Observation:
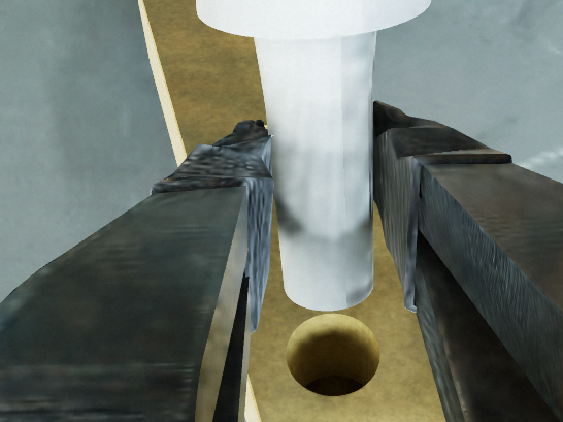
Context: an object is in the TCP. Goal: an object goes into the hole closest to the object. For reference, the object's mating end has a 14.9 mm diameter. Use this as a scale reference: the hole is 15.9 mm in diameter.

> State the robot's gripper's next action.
Swing the object's tail end 21 degrees towards the camera, pivoting on its leading end. Then push it straight in.

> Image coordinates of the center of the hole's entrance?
(332, 353)

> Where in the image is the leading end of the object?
(328, 286)

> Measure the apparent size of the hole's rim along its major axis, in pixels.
94 px

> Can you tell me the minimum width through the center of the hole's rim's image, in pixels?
82 px

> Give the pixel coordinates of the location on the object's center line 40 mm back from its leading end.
(315, 41)

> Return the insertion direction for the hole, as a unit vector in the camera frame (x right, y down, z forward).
[0.06, 0.75, 0.66]

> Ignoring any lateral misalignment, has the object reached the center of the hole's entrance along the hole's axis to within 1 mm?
No

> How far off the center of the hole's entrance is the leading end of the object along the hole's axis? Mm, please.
19.3 mm

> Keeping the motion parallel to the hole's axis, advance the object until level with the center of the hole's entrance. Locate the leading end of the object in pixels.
(331, 355)
